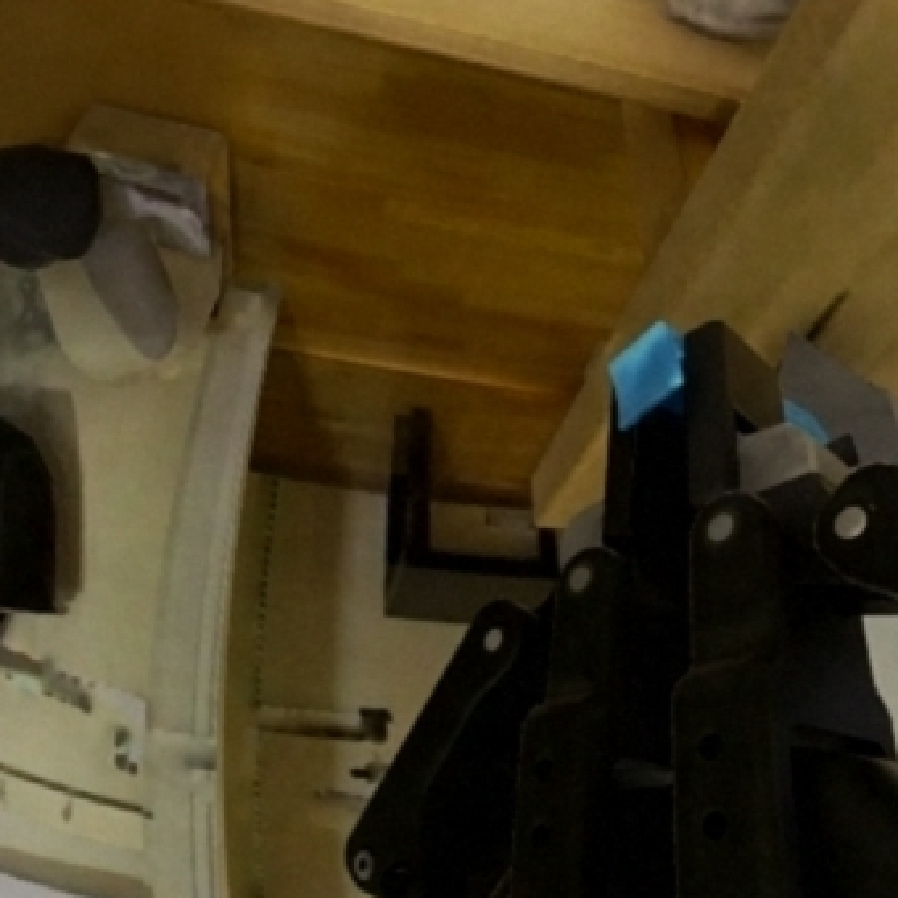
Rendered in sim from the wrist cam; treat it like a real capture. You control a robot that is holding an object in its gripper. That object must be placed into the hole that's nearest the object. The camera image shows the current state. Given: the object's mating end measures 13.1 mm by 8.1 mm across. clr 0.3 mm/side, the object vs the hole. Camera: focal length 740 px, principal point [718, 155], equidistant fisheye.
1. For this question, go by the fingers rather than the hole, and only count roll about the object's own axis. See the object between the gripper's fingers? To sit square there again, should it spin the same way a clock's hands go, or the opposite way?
It should spin the same way as a clock's hands, by 15°.
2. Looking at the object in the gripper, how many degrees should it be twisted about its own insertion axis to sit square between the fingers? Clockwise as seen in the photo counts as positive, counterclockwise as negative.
15°
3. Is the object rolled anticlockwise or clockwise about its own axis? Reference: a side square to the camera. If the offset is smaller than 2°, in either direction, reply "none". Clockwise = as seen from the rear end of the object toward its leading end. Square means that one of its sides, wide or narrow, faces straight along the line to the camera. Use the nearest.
Clockwise
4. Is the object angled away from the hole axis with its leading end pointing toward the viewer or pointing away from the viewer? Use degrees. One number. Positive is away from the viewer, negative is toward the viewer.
1
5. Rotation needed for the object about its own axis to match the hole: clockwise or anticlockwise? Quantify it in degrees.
14° clockwise
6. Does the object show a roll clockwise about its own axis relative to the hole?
No
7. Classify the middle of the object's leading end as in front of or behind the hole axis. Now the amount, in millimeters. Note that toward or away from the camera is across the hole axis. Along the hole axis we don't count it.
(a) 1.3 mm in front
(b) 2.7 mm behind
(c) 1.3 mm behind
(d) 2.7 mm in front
b
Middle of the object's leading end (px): [800, 445]
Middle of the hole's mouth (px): [830, 460]
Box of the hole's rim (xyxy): [800, 431, 860, 487]
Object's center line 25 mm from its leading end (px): [740, 414]
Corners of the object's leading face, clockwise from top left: [770, 449], [814, 414], [830, 440], [785, 476]
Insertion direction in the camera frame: [0.57, 0.54, 0.62]
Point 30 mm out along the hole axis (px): [762, 426]
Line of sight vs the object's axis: 33°
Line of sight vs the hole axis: 31°
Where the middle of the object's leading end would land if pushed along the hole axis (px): [821, 456]
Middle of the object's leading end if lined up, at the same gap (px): [809, 449]
